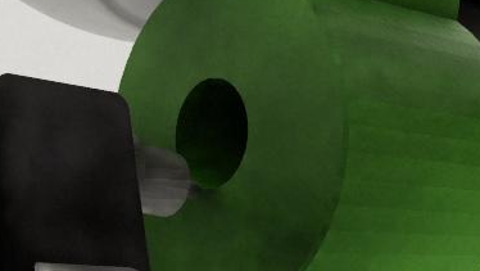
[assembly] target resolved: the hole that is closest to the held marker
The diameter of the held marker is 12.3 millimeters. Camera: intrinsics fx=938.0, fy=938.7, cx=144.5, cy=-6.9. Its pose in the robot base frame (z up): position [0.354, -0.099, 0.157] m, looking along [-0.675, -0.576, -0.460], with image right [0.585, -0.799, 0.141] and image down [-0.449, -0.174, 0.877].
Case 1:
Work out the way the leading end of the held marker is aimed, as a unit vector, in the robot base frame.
[-0.12, -0.99, 0.08]
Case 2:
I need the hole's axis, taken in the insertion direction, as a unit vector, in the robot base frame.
[0.00, -1.00, 0.00]
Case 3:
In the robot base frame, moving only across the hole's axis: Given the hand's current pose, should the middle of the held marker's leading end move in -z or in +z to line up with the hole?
-z
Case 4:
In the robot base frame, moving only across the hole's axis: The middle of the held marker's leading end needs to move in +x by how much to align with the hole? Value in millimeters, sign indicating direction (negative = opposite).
4.1
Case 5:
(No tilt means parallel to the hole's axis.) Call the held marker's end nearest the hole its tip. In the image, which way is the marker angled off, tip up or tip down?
Tip down
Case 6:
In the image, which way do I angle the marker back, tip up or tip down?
Tip up
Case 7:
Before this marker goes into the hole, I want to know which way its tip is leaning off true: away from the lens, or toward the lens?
Away from the lens
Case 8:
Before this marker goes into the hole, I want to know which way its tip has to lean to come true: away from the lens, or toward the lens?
Toward the lens
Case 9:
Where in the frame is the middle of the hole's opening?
(210, 132)
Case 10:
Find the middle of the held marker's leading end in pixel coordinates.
(198, 191)
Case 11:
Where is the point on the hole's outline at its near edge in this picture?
(247, 134)
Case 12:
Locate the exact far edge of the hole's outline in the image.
(175, 131)
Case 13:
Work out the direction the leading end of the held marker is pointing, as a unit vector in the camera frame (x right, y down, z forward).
[0.73, 0.30, 0.61]
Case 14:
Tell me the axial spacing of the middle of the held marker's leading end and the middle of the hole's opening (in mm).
0.8 mm
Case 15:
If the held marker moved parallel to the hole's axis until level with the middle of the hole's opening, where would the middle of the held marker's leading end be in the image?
(202, 191)
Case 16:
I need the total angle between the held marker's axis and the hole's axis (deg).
8°
